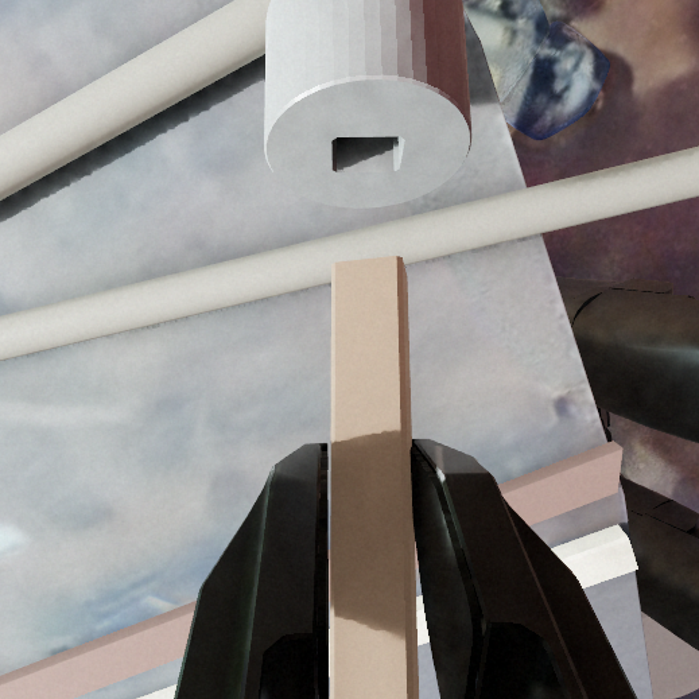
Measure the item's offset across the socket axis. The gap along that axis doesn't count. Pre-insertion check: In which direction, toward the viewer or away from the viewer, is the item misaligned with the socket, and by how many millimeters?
Toward the viewer, 4.1 mm
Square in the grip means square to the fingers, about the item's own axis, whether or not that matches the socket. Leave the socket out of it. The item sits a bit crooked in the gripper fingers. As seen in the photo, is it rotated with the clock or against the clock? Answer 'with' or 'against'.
against
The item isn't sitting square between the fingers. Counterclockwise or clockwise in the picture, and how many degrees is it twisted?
Counterclockwise, 14°
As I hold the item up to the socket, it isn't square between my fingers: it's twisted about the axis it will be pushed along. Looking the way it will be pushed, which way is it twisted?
Counterclockwise
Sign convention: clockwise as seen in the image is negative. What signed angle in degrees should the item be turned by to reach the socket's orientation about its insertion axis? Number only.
-13
